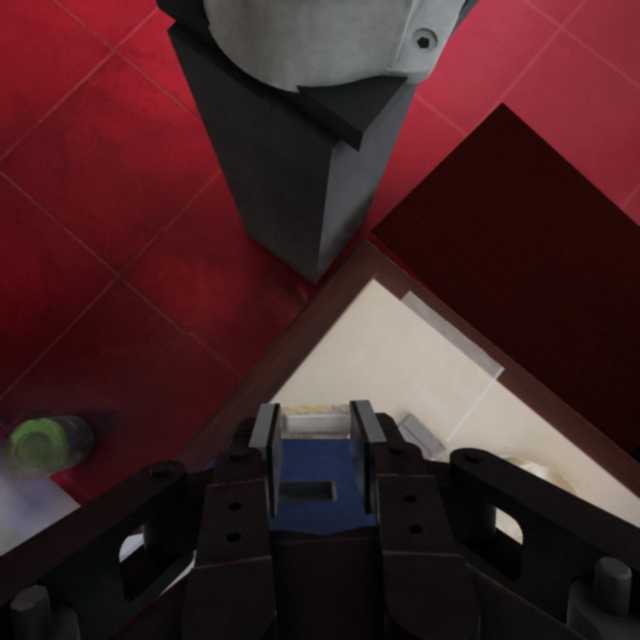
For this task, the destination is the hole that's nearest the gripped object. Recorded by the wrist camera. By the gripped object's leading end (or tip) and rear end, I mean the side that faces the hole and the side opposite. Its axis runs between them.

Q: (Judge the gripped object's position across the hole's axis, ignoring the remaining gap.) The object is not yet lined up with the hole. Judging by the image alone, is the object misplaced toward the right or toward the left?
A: Toward the right
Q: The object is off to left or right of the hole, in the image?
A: Right
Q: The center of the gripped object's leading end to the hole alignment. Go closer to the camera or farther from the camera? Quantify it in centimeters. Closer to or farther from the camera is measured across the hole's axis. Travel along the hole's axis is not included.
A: 0.85 cm farther
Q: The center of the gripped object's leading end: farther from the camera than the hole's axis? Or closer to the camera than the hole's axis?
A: Closer
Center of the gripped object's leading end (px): (314, 435)
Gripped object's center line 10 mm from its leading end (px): (314, 413)
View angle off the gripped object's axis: 51 deg
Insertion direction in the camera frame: [-0.01, 0.93, 0.37]
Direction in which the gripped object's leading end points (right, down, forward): [0.00, 0.91, 0.41]
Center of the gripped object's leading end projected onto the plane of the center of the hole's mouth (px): (314, 506)
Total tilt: 2 deg
